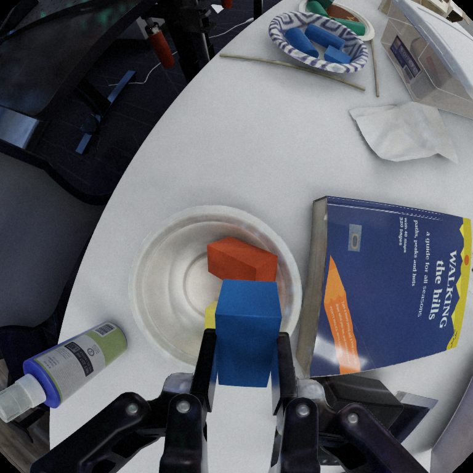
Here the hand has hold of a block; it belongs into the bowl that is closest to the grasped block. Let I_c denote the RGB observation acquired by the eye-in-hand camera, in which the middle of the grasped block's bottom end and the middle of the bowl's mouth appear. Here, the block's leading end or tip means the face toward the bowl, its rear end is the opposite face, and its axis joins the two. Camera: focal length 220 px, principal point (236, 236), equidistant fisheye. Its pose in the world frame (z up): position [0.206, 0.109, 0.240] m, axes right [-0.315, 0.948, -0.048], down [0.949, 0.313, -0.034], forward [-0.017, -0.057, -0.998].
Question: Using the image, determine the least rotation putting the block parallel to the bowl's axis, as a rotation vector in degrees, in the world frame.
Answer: [5, -21, 0]

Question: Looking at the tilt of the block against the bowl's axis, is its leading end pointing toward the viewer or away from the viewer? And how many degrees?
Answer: toward, 22°

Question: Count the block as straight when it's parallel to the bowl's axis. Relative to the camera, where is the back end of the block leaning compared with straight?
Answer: Away from the camera

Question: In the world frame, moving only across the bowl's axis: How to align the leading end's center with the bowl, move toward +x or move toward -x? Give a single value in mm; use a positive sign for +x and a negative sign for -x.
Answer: 7.9

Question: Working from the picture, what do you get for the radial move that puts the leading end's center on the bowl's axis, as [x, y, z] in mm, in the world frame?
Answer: [7.9, -29.9, 0.0]

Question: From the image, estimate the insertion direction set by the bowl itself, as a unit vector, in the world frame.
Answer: [0.00, 0.00, -1.00]

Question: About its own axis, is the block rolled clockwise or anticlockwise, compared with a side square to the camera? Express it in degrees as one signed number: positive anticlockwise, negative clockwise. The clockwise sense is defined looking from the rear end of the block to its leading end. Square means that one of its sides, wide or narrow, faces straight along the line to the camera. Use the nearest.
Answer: -1

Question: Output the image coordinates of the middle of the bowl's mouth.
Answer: (210, 298)

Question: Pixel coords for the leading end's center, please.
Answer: (247, 321)

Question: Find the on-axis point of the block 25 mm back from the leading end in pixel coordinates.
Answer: (245, 351)

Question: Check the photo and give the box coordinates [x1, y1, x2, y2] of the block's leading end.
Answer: [223, 278, 276, 352]

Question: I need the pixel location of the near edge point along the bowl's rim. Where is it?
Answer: (236, 217)

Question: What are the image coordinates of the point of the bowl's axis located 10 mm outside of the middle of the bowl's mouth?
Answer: (208, 301)

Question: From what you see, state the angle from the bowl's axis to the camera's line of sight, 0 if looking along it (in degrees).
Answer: 17°

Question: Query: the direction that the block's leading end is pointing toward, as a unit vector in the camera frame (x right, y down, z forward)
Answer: [0.07, -0.34, 0.94]

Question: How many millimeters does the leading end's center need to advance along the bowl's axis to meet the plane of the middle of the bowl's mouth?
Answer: Unclear at this size: roughly 37 to 56 mm. A closer look would settle it.

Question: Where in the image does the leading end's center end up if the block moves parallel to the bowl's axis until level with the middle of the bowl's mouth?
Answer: (247, 301)

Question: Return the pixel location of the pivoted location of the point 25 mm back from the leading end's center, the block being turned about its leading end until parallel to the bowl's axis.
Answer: (247, 337)

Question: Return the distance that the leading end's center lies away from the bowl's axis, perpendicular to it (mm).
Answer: 30.9 mm
